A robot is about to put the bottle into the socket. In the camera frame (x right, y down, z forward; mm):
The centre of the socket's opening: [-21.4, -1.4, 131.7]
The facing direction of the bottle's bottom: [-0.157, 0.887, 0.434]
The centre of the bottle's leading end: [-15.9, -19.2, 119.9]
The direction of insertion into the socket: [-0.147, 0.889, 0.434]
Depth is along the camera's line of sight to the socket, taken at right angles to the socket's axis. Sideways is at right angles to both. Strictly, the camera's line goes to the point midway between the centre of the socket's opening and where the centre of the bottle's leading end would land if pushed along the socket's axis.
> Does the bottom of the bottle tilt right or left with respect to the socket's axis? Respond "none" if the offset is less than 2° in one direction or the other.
none
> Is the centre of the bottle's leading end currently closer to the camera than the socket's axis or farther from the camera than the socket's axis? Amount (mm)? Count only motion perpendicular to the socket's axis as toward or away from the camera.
closer, 3 mm
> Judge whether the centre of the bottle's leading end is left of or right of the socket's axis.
right
